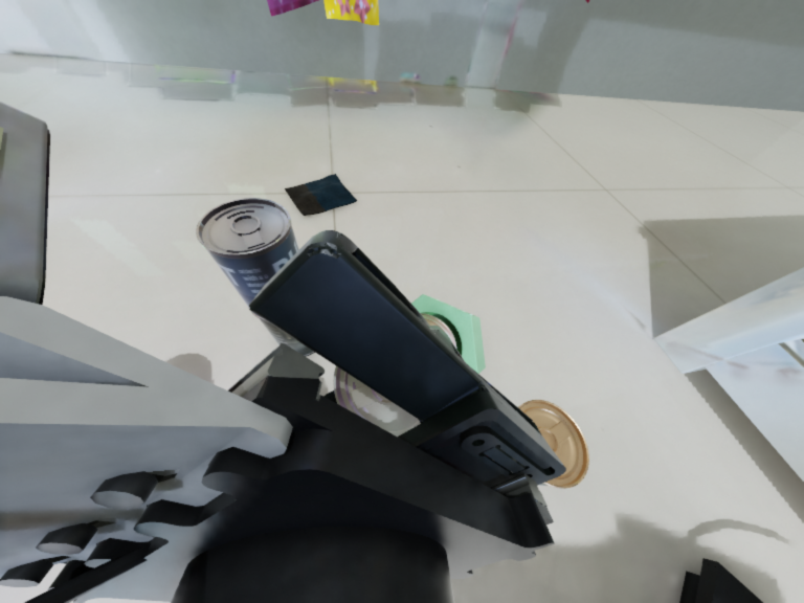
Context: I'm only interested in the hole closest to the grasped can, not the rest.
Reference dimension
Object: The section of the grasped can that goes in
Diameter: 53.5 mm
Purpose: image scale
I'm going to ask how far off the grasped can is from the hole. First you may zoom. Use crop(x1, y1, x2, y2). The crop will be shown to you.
crop(380, 270, 510, 400)
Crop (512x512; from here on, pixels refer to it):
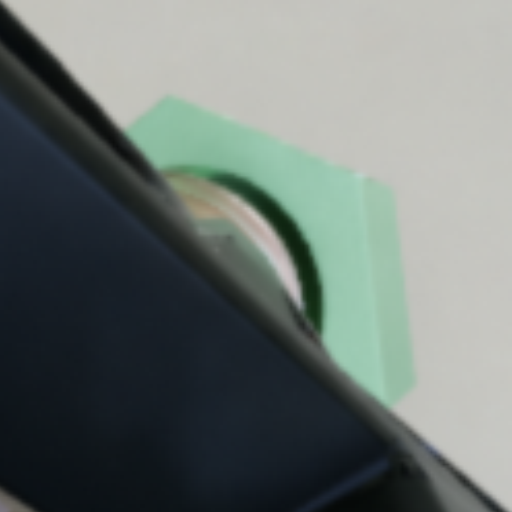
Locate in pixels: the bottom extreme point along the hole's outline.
(208, 446)
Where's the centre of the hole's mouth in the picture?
(184, 303)
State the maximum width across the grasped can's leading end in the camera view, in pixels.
275
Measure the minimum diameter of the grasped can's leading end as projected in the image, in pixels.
253
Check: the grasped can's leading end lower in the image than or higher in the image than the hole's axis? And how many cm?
0.0 cm
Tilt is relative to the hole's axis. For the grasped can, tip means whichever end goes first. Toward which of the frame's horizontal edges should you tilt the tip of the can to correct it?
Toward the bottom edge
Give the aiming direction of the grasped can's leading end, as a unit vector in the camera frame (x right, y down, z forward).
[0.31, -0.08, 0.95]
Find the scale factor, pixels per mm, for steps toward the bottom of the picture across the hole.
4.9
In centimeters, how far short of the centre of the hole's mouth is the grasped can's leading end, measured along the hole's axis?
1.3 cm
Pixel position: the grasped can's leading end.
(165, 305)
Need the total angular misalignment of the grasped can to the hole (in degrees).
13
